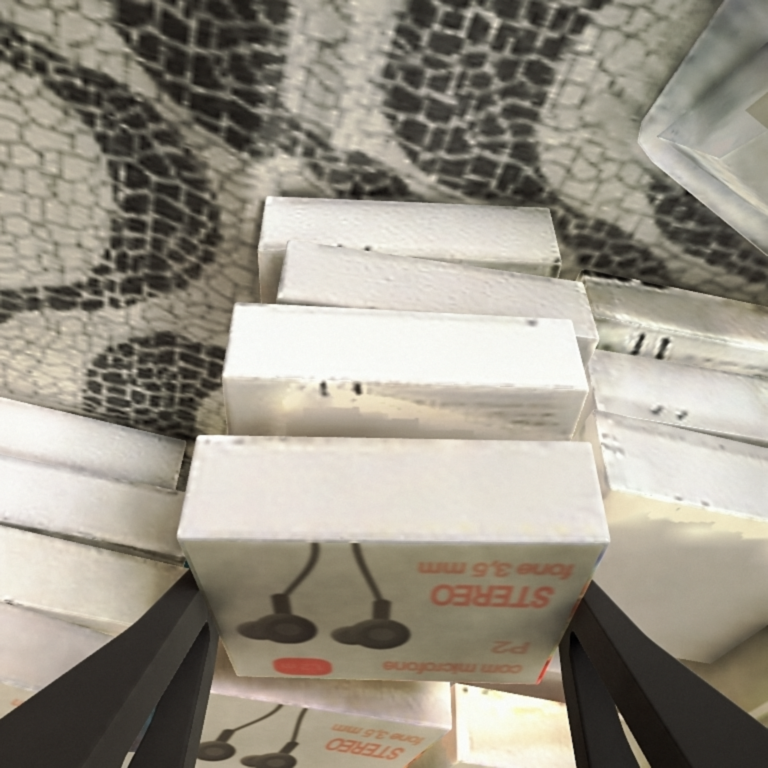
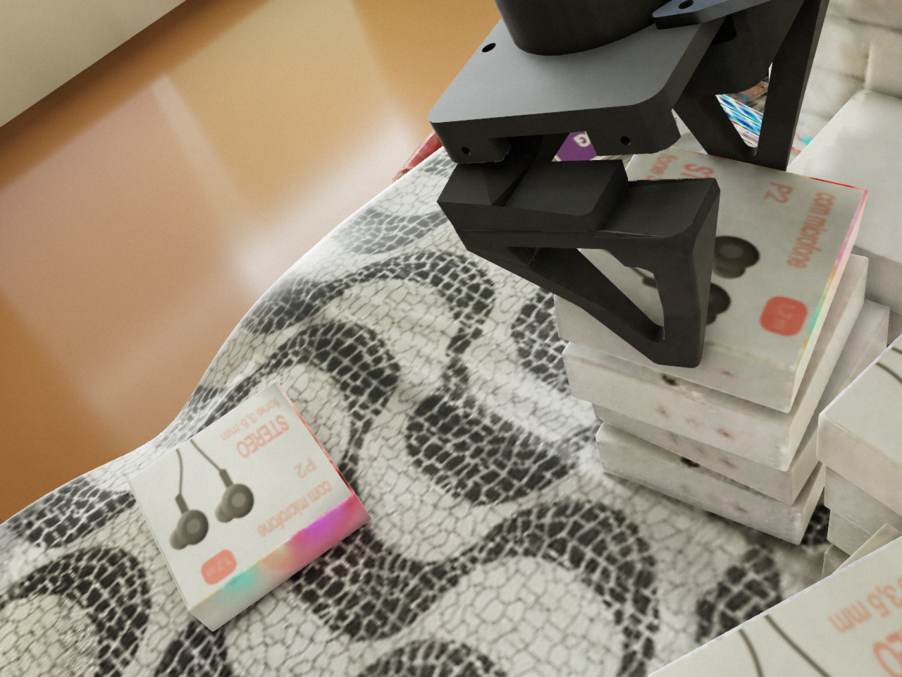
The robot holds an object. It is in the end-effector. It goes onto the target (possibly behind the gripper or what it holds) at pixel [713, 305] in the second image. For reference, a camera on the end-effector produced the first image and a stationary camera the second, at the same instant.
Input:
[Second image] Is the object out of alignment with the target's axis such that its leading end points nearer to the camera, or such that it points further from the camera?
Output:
further
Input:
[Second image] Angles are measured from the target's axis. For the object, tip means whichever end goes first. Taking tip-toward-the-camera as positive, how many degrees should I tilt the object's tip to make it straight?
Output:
3 degrees
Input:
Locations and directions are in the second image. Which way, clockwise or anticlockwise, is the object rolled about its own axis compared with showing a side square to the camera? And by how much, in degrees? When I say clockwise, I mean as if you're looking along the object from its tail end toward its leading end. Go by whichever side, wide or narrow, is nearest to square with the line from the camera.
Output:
16° clockwise
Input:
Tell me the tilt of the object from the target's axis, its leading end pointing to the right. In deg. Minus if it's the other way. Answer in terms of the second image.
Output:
-5
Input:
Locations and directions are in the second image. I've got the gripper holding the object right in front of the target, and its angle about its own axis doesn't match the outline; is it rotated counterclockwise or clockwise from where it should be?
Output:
It's rotated 3° counterclockwise from where it should be.
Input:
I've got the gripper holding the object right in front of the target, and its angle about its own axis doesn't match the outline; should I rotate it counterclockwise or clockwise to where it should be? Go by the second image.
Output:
Rotate it 3° clockwise.
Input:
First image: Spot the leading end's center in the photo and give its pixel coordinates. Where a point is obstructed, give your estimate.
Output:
(390, 528)
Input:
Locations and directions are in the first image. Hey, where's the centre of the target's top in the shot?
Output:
(392, 498)
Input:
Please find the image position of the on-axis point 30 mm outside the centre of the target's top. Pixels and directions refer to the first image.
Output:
(393, 616)
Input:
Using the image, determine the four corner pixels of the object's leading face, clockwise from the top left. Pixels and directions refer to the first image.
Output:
(194, 429), (591, 438), (532, 600), (246, 593)
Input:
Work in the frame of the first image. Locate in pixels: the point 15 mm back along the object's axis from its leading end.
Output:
(389, 591)
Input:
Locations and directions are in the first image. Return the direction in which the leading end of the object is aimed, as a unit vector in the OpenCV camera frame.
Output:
[0.02, -0.78, 0.62]
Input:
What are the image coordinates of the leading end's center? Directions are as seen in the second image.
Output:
(708, 288)
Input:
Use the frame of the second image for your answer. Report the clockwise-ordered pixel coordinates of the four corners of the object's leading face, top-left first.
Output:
(643, 185), (857, 236), (788, 414), (557, 340)
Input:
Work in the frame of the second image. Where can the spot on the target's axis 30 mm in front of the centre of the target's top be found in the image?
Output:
(709, 241)
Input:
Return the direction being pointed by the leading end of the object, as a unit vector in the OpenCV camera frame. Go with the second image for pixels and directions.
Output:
[0.17, 0.60, 0.78]
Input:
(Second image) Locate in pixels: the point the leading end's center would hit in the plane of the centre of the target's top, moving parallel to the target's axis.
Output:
(709, 306)
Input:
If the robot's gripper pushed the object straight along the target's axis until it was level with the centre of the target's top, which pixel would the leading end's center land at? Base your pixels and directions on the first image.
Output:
(390, 496)
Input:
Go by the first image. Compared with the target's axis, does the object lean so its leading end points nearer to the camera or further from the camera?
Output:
nearer
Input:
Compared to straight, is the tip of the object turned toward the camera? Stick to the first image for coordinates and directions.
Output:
Yes
